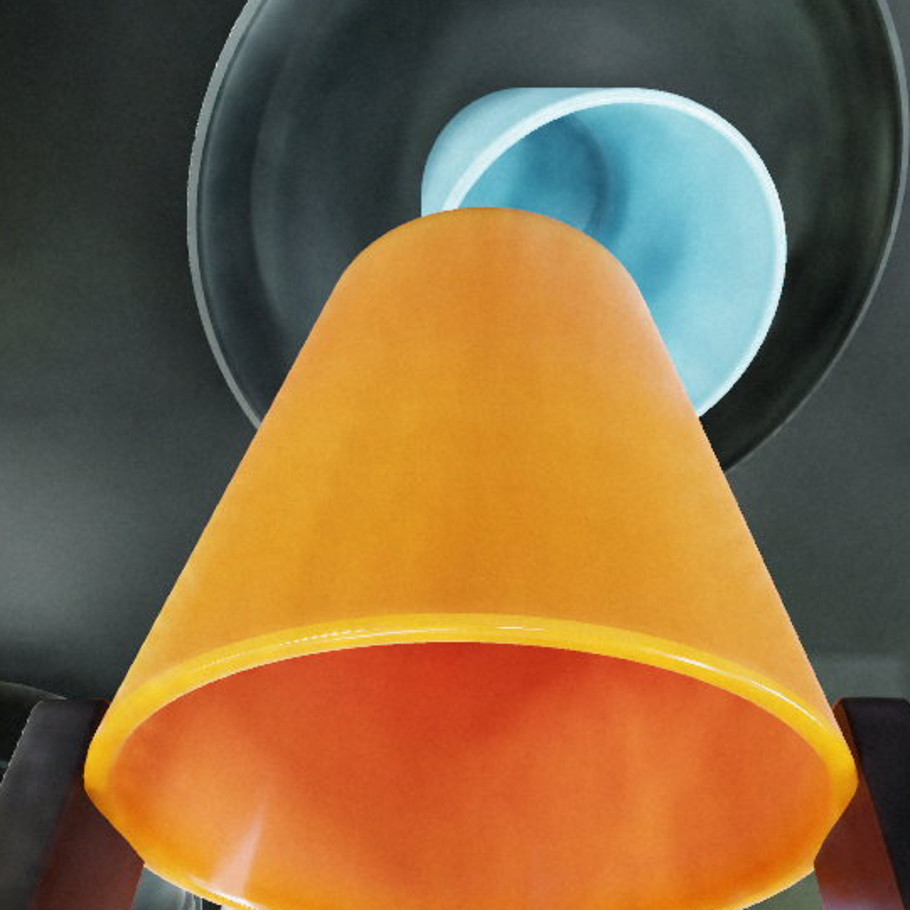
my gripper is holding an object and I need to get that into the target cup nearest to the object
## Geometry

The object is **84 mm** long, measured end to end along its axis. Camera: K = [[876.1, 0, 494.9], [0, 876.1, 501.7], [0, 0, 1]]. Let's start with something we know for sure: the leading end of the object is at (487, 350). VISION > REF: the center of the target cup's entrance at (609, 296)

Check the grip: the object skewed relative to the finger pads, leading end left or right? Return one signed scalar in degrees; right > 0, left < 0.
0
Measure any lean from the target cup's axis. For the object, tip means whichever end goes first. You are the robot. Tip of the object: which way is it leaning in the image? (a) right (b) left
a
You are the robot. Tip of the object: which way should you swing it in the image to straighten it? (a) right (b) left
b
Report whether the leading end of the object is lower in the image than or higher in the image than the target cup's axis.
higher
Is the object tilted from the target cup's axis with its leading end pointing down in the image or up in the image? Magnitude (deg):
up, 13 deg
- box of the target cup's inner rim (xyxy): [432, 104, 776, 451]
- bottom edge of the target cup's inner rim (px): (597, 451)
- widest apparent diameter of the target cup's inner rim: 370 px
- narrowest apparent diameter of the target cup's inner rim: 319 px
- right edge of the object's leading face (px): (647, 358)
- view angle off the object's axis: 37 deg
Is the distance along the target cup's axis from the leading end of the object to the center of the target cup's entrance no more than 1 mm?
no
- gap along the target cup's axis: 29.3 mm
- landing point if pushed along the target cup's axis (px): (458, 290)
